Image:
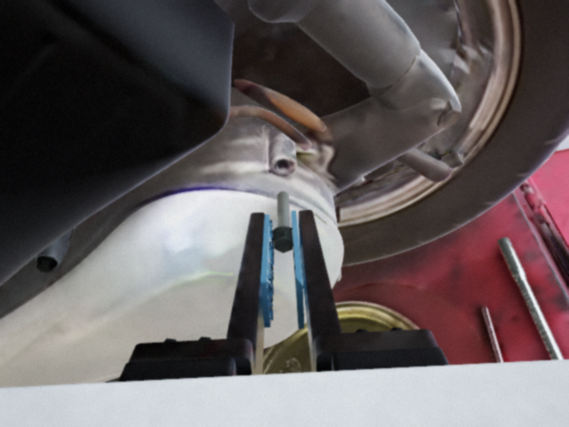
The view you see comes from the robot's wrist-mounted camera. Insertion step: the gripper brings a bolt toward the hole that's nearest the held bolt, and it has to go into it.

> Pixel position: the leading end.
(283, 195)
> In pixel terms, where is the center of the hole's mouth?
(282, 166)
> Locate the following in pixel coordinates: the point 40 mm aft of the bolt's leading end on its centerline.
(283, 245)
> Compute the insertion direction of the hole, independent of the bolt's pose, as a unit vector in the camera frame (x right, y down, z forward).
[-0.03, -0.75, 0.66]
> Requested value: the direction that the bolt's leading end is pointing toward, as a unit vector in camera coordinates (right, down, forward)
[-0.01, -0.57, 0.82]
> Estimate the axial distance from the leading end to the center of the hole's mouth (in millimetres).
17.9 mm
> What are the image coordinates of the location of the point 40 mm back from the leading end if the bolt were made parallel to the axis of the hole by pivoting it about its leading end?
(285, 261)
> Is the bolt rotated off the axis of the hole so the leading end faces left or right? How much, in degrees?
right, 0.6°
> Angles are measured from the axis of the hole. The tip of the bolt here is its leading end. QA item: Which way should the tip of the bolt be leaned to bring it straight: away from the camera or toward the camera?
The tip should be leaned 14.2° toward the camera.
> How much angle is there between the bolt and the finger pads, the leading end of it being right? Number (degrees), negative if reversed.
0.8
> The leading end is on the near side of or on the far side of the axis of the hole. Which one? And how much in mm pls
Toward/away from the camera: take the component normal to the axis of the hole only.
far side, 3.1 mm
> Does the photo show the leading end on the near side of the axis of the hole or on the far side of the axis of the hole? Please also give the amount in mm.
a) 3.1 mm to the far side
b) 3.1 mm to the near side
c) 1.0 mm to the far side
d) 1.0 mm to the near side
a
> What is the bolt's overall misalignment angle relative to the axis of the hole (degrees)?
14.3°
